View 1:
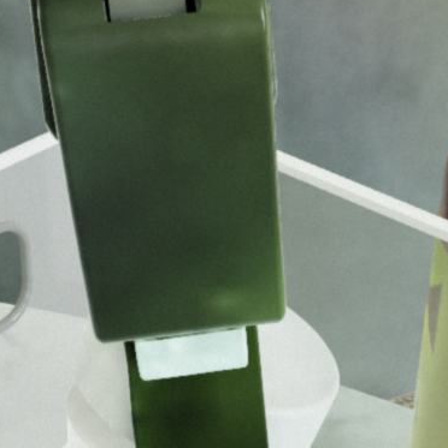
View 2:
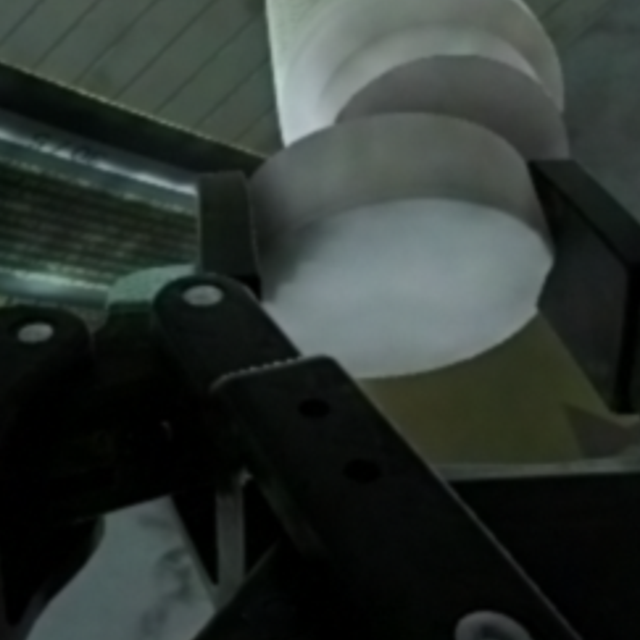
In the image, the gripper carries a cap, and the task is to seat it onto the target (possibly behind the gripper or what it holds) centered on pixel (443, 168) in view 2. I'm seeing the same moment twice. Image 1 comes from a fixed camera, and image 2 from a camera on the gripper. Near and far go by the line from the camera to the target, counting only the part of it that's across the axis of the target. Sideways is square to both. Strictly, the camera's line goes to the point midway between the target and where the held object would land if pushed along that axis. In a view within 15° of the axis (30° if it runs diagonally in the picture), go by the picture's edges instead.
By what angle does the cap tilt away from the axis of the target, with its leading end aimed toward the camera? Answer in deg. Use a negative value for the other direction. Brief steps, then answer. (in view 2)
If it were straight, the cap would be seen about 32° from end-on
It's seen about 52° from end-on
Its rear end leans 52 - 32 = 20° away from the camera, so its leading end points toward the camera
=> 20
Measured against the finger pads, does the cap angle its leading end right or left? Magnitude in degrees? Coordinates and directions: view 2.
0°
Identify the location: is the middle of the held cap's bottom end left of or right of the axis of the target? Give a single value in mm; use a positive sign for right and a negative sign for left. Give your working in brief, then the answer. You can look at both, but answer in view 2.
Leading end at [380, 214], target at [443, 168]
Gap along the axis ≈ 9.9 mm
Pushed straight on, it lands at [372, 183]
Its miss has a component of 72.8 px left
Scale that way ≈ 6.12 px/mm
Offset = 72.8 / 6.12 = 11.9 mm
=> -11.9
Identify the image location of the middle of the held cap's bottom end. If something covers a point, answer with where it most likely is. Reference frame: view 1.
[191, 398]
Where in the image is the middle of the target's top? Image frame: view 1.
[172, 403]
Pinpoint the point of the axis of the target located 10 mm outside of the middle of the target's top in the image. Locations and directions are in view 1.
[173, 361]
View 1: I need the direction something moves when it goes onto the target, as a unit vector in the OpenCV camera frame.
[-0.04, 0.87, 0.49]
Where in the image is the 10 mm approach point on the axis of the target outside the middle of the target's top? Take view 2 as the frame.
[455, 198]
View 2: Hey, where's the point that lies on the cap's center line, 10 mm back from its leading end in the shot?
[390, 266]
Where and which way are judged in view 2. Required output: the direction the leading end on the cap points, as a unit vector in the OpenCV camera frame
[-0.04, -0.70, 0.71]
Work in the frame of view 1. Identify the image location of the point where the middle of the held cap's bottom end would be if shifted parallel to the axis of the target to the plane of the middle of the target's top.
[190, 440]
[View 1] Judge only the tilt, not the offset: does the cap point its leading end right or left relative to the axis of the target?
left
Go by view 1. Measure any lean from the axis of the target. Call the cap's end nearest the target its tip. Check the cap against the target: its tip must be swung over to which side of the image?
Right
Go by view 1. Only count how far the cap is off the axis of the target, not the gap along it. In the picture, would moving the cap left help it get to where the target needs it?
Yes
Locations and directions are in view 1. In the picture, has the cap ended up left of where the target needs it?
No
